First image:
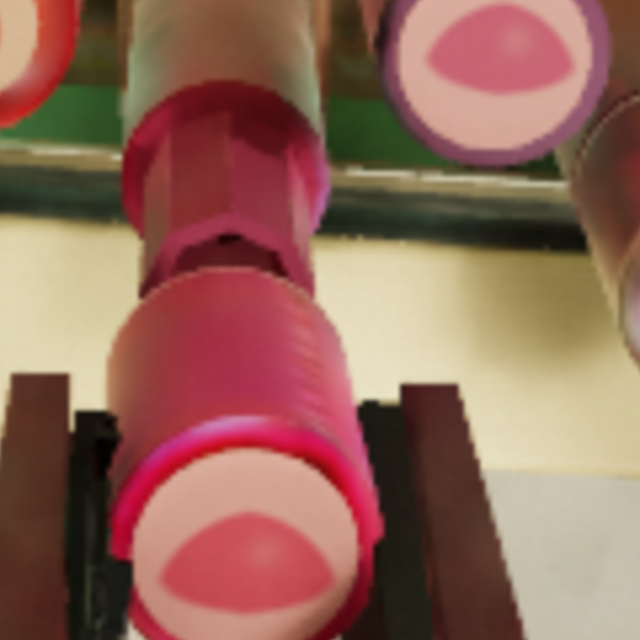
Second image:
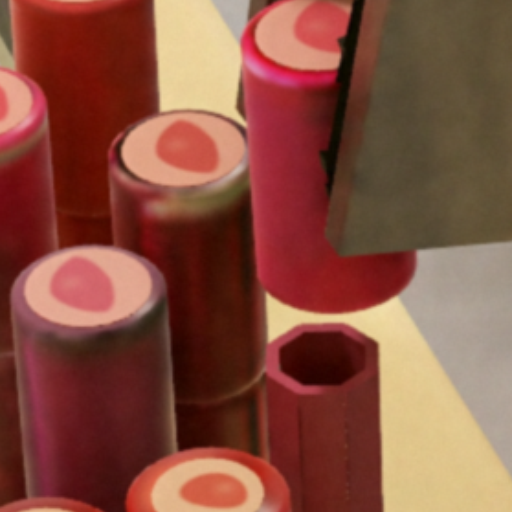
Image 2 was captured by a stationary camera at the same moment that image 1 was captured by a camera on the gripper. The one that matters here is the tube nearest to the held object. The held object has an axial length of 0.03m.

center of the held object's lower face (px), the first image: (227, 379)
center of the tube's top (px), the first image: (229, 296)
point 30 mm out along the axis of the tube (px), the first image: (233, 453)
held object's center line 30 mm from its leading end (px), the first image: (245, 553)
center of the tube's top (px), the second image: (321, 357)
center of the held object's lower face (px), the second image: (337, 268)
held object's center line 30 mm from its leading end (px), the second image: (322, 33)
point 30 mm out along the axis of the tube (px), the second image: (312, 131)
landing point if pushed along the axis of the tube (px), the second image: (340, 353)
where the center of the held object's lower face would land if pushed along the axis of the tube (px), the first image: (225, 322)
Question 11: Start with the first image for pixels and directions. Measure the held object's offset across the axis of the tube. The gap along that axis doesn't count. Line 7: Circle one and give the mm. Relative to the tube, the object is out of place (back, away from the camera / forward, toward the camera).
Back, away from the camera, 2.1 mm
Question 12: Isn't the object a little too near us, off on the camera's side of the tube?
No
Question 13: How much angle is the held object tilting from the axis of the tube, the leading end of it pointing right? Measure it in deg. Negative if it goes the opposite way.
-2
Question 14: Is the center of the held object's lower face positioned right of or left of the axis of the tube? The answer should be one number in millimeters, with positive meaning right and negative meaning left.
-0.3
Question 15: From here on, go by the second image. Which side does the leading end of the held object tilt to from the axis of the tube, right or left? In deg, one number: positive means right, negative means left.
1
